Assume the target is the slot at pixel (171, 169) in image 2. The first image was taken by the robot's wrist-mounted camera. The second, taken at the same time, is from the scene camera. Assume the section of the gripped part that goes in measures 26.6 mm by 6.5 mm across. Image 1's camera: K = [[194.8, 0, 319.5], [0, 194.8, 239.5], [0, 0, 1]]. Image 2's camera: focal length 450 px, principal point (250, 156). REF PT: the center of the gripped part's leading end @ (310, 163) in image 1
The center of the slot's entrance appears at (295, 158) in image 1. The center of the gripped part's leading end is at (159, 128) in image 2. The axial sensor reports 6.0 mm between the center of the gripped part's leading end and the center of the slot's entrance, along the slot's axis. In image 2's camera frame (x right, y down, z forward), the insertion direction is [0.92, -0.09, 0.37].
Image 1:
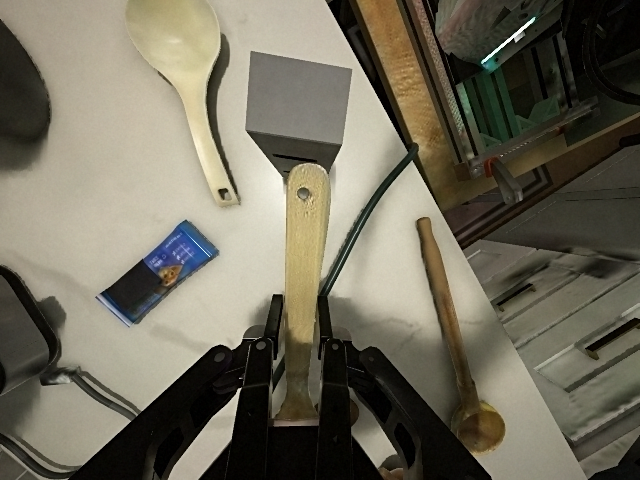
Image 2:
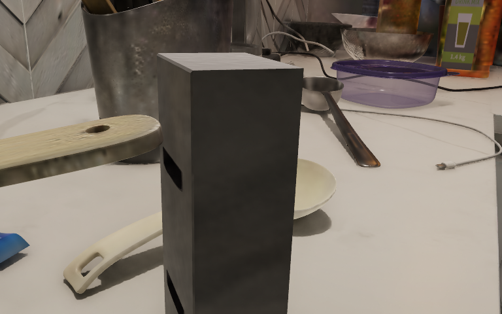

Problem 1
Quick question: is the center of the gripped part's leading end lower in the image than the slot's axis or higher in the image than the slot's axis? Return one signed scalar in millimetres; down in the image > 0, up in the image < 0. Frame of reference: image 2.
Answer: -13.9
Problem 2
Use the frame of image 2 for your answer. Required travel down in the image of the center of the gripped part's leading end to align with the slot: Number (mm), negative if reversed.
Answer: 13.9
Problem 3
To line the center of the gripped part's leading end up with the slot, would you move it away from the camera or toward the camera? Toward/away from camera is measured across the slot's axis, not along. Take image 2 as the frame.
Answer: away
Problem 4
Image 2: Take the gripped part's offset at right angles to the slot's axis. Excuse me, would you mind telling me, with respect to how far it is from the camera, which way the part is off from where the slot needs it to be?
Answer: Too near the camera
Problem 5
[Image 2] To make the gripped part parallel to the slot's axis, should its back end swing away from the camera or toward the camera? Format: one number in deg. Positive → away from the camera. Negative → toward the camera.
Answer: 1
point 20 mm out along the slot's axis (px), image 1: (292, 187)
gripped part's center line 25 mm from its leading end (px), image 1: (308, 204)
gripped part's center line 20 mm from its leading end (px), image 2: (94, 143)
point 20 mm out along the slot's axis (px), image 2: (113, 174)
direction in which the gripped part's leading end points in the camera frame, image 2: [0.89, -0.25, 0.37]
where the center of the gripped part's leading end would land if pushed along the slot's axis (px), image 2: (178, 126)
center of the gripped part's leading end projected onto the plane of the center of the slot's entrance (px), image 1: (311, 152)
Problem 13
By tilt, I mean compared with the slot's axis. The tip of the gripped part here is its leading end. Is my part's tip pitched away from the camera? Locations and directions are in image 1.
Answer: No.
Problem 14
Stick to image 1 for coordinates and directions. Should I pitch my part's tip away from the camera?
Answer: Yes.
